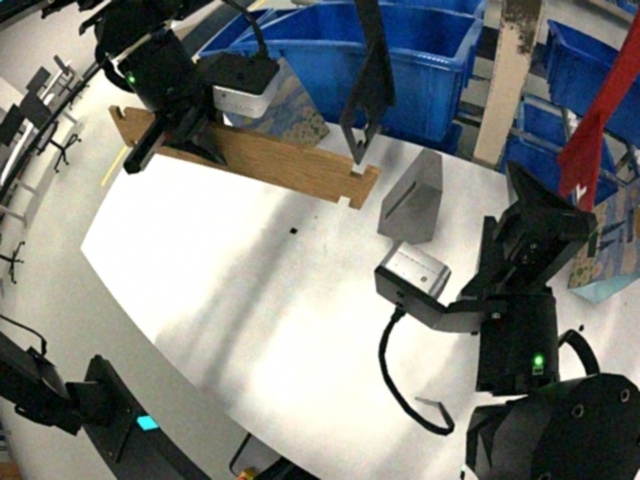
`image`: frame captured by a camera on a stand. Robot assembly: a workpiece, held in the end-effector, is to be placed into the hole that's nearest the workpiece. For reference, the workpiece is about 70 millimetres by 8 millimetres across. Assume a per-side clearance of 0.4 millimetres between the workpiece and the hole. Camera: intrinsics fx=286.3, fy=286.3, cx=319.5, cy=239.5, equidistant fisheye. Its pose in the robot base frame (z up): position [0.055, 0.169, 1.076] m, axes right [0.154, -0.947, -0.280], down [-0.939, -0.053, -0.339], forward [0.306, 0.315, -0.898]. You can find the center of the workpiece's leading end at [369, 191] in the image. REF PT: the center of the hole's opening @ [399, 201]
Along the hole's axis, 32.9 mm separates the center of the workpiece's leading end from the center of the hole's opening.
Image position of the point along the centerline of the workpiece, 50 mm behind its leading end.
[322, 176]

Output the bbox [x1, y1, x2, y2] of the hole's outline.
[385, 180, 416, 219]

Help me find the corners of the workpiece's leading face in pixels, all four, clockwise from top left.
[381, 167], [380, 174], [359, 211], [360, 205]

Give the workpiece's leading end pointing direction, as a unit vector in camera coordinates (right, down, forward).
[0.96, 0.29, 0.04]

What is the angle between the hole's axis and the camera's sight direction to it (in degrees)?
72.0 deg

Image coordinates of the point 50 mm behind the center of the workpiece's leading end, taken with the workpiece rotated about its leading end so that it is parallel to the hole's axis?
[323, 174]

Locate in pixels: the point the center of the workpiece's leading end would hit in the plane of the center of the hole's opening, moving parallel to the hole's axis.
[398, 202]

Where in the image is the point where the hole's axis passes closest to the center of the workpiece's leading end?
[370, 190]

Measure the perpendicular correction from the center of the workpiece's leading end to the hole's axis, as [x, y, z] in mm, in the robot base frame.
[0.1, -0.8, 1.6]

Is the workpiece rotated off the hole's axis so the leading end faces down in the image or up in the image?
up

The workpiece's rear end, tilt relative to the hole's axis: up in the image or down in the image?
down

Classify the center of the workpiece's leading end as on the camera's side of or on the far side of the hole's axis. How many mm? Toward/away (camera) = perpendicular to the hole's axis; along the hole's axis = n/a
Hard to tell from this view: probably between 8.0 mm to the camera's side and 7.0 mm to the far side. I'd look again from closer, or from another side.

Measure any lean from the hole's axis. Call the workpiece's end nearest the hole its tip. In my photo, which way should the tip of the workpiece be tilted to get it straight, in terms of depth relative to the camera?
Away from the camera

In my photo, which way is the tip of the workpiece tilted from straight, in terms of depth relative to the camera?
Toward the camera

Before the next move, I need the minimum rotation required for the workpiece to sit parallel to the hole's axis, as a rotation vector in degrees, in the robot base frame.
[4, 0, -1]

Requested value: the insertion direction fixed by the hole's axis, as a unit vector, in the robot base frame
[-0.12, -0.88, -0.46]
